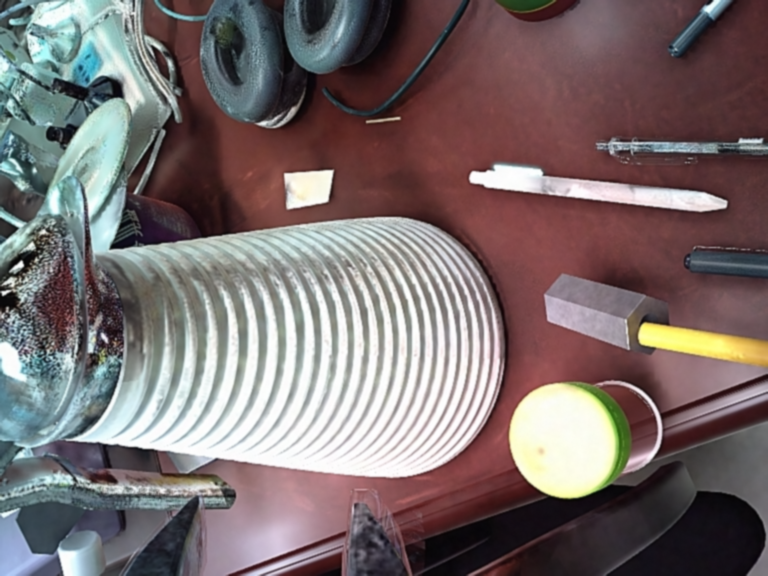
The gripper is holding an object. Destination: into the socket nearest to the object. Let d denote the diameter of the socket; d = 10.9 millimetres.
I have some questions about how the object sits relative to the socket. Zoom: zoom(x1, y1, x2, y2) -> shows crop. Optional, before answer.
zoom(580, 270, 730, 420)
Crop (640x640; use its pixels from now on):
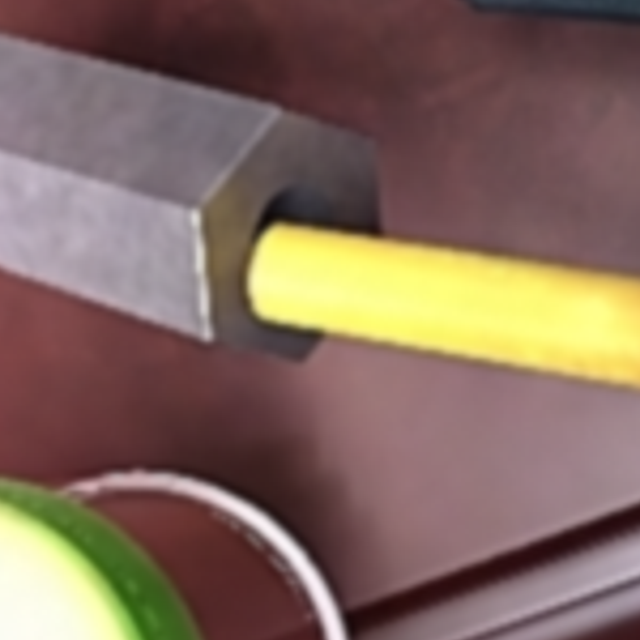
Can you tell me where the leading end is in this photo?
(275, 272)
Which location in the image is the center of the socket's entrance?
(293, 237)
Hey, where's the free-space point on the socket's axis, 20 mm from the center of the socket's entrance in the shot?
(460, 289)
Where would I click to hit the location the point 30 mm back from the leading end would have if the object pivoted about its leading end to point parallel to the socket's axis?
(537, 356)
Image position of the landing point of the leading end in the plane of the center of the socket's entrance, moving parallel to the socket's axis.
(252, 264)
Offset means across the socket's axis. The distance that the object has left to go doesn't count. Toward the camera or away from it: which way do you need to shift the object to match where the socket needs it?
Away
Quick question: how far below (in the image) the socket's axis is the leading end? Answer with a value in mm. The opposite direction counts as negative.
+3.7
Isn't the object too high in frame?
No
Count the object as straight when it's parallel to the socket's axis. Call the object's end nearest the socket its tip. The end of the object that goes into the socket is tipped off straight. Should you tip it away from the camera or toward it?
away
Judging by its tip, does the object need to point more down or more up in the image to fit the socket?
up
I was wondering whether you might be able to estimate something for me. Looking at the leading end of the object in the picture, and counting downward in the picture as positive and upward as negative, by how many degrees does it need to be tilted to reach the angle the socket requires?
-8°
